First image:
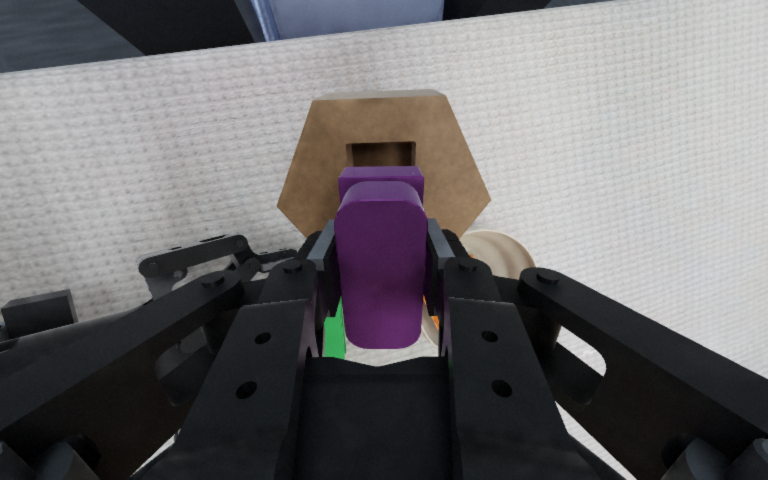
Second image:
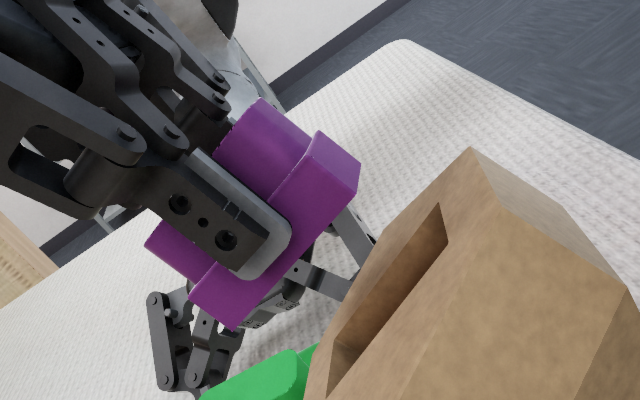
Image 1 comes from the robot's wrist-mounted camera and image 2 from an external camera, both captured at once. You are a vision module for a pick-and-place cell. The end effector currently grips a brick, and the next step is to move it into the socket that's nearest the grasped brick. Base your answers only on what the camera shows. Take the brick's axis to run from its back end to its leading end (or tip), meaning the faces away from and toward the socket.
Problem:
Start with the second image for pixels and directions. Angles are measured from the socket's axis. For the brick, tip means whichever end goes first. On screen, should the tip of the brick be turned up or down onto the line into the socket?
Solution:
up
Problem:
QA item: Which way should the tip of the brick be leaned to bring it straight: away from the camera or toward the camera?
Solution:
The tip should be leaned 3° toward the camera.
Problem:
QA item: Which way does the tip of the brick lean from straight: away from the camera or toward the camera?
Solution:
The tip leans 3° away from the camera.
